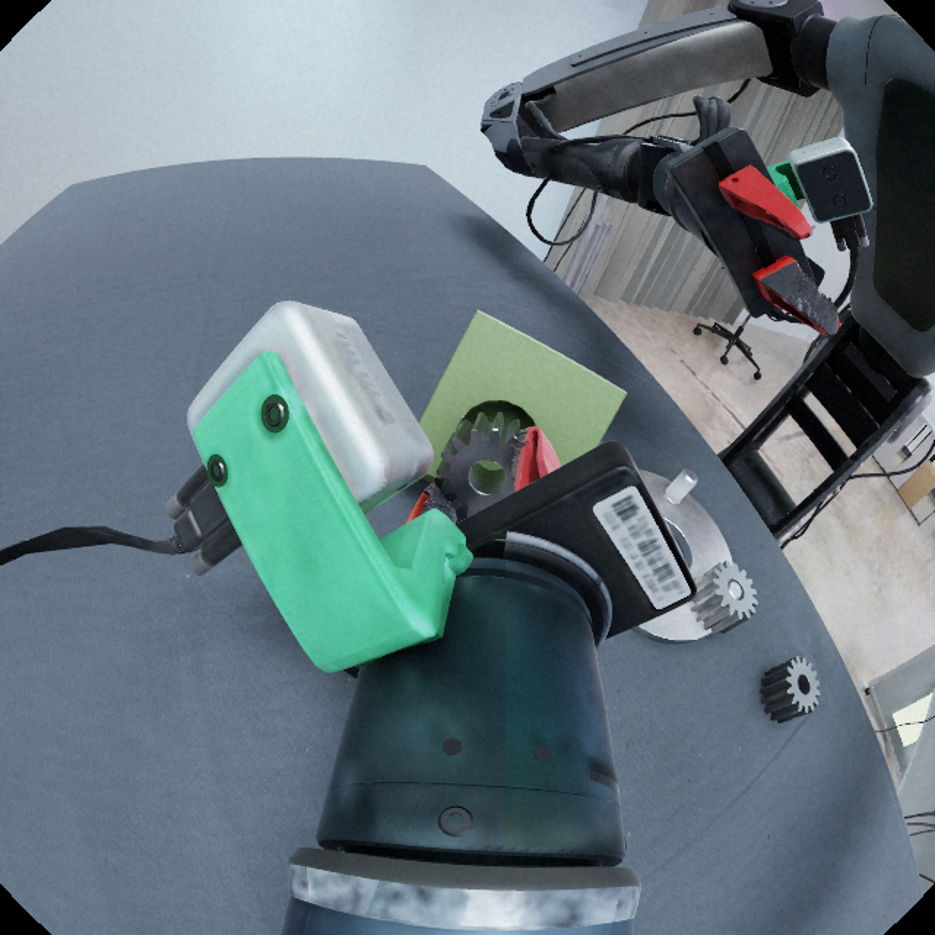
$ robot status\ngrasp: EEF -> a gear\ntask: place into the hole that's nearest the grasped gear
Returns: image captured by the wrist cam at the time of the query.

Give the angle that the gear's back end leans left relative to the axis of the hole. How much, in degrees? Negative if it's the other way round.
2
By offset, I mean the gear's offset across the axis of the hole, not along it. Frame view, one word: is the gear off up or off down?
down
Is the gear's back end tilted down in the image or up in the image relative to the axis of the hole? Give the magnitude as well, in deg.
11° down
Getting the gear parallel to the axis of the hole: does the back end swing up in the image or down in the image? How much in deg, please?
11° up
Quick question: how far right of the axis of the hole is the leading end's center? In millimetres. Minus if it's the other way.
-1
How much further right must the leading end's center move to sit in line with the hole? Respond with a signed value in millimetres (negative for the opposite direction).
1
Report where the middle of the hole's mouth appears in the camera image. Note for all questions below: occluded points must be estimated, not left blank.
(496, 443)
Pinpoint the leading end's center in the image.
(492, 455)
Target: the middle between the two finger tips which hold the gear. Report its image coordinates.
(490, 464)
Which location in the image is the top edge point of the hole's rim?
(497, 399)
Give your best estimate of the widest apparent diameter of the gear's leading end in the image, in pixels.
91
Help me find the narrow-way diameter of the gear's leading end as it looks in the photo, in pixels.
84
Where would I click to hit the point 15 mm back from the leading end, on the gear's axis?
(489, 467)
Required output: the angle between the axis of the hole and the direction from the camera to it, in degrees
9
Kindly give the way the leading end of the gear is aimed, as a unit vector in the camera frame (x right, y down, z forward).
[0.15, -0.39, 0.91]
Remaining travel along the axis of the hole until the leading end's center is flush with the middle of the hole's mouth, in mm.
Can't tell exactly from nearly end-on: about 0 to 20 mm. A look from the side would settle it.
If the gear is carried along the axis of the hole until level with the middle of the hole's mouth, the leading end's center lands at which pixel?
(494, 449)
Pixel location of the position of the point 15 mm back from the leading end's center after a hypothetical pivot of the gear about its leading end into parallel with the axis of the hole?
(490, 461)
